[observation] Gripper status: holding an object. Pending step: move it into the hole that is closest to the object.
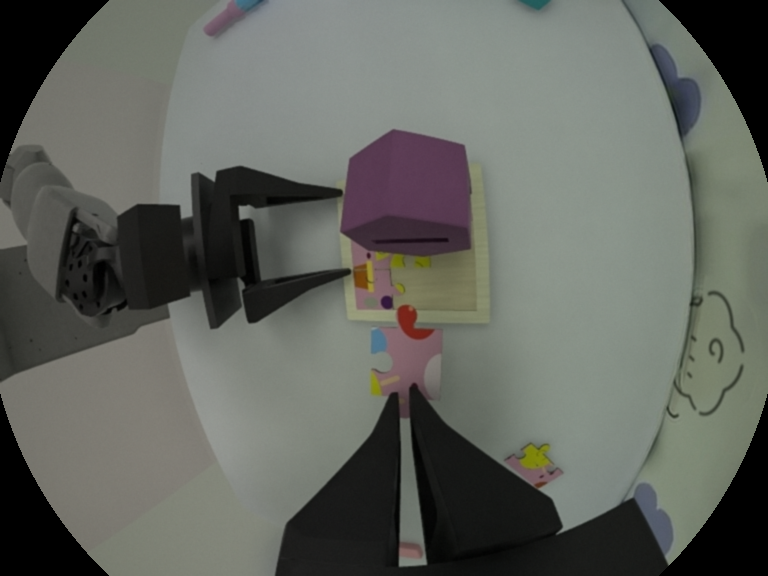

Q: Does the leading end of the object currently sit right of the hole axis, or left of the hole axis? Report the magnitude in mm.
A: 0 mm
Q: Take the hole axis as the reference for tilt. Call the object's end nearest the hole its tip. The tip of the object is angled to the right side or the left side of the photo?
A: It is angled to the left side.
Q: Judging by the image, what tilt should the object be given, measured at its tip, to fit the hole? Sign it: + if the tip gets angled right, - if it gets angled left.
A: 4°
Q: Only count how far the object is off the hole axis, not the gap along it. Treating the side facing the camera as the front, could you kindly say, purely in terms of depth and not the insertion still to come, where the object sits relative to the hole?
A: In front of it
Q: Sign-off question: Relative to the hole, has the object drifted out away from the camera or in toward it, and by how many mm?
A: In toward the camera, 3 mm
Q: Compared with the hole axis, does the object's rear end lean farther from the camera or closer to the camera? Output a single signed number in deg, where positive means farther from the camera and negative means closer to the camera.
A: 3
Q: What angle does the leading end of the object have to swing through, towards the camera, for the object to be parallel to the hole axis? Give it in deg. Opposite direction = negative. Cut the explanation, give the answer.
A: -3
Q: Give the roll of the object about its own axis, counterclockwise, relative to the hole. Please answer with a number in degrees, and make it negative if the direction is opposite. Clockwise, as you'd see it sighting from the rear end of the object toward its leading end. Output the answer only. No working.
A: -5
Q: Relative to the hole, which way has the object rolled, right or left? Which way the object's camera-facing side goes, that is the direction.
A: right
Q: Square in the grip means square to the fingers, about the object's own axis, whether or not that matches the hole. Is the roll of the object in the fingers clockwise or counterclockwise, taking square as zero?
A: counterclockwise
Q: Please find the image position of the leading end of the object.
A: (406, 304)
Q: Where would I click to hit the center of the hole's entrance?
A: (409, 240)
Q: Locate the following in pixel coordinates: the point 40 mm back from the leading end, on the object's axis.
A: (405, 399)
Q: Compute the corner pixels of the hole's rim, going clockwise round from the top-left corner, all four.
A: (370, 240), (447, 237), (449, 242), (375, 243)
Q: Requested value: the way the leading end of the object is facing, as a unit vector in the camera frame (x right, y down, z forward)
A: [0.00, -1.00, 0.07]
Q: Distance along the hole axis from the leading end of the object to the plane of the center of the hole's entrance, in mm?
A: 28 mm
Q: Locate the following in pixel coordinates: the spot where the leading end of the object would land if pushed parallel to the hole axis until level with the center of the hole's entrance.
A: (409, 238)
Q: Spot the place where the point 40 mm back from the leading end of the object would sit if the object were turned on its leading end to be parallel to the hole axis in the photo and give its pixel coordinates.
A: (399, 400)
